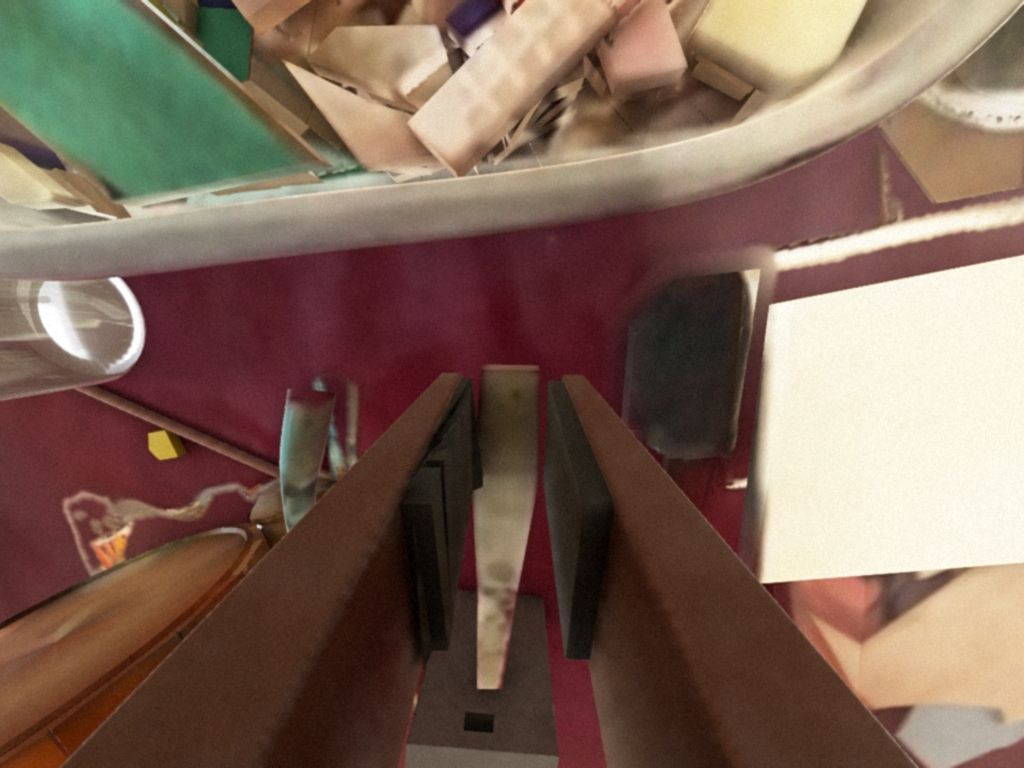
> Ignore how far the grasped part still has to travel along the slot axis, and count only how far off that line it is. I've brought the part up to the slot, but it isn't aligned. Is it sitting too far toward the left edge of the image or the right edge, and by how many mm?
The right edge, 2 mm
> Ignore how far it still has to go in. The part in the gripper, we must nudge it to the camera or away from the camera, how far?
To the camera, 3 mm.
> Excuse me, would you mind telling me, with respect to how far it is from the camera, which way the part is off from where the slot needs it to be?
Too far from the camera
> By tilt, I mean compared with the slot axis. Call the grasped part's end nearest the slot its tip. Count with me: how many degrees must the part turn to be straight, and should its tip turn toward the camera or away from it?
8 degrees, toward the camera.
